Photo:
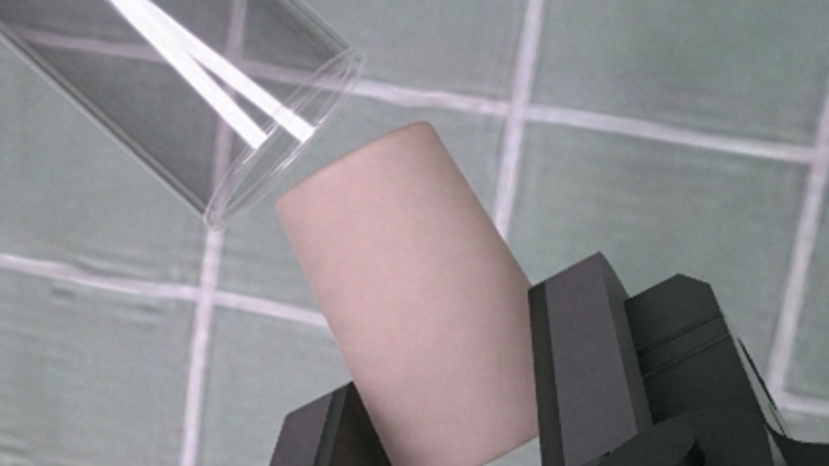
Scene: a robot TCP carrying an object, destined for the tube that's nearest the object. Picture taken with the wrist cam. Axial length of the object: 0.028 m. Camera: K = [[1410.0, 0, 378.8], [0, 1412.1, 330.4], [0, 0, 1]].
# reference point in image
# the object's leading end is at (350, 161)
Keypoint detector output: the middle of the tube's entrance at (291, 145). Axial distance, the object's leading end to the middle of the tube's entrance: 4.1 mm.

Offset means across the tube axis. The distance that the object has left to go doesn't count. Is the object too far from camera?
Yes

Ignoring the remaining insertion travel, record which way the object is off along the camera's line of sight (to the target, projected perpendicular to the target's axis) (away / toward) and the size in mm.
Away, 4.5 mm

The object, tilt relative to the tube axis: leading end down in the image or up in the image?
Up

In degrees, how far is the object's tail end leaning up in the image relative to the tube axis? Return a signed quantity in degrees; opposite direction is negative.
-20
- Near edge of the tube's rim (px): (279, 135)
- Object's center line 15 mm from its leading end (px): (431, 313)
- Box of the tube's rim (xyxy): [222, 66, 359, 221]
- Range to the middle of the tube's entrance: 12.0 cm
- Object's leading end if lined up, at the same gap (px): (328, 178)
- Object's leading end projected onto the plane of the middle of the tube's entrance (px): (315, 129)
